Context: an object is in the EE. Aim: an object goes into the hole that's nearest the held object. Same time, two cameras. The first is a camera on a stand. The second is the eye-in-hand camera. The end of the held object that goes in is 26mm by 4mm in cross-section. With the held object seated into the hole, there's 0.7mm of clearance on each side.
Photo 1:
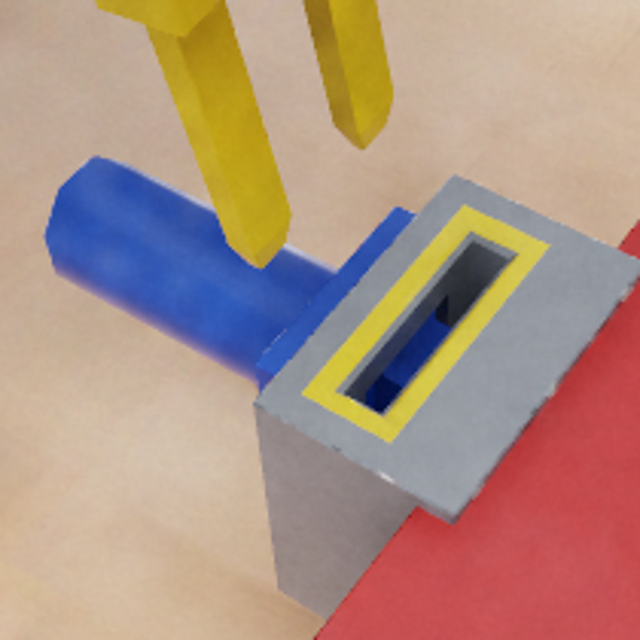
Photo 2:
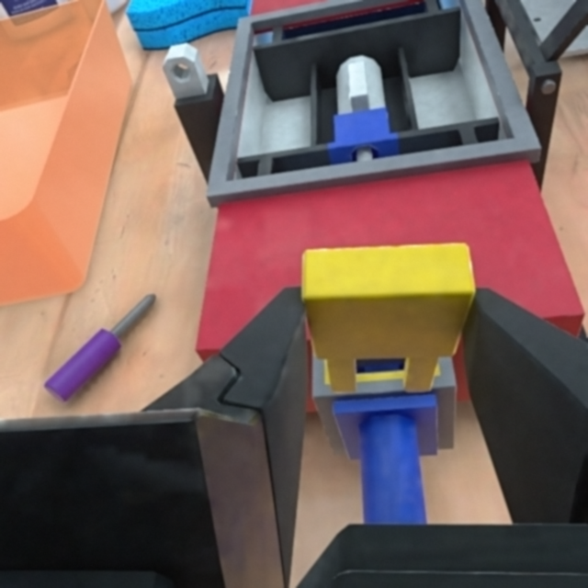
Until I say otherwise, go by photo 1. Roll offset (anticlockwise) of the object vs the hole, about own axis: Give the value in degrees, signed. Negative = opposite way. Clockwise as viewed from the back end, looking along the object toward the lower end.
-1.4

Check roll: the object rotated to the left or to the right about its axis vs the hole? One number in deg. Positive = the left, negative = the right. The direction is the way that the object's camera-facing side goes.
1.4

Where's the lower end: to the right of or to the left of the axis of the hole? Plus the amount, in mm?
12.4 mm left

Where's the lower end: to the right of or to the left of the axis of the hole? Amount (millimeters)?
12.4 mm left

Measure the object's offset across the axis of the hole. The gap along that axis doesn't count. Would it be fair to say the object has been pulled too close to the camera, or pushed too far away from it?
pushed

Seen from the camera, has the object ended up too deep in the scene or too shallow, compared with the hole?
Too deep

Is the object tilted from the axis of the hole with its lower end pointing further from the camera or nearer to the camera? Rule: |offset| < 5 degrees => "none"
none

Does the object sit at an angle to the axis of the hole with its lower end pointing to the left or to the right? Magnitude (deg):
10.0 degrees right

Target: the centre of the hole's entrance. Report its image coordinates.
(429, 317)

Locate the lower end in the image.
(320, 194)

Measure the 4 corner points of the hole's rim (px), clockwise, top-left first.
(470, 228), (518, 251), (383, 415), (334, 388)

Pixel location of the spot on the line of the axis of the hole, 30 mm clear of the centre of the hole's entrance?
(443, 107)

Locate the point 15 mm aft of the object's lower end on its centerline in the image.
(290, 85)

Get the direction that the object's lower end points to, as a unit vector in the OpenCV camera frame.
[0.22, 0.47, 0.86]

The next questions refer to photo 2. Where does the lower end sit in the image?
(379, 389)

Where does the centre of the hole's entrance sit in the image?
(380, 362)

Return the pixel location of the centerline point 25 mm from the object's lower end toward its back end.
(381, 351)

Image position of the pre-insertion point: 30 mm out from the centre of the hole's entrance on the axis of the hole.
(370, 303)

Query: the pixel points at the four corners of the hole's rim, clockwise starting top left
(333, 357), (426, 349), (429, 368), (334, 375)

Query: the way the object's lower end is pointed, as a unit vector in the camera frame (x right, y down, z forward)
[0.12, 0.50, 0.86]

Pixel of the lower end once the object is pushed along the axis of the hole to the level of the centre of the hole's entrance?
(383, 407)

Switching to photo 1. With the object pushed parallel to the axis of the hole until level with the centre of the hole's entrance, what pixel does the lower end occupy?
(323, 262)
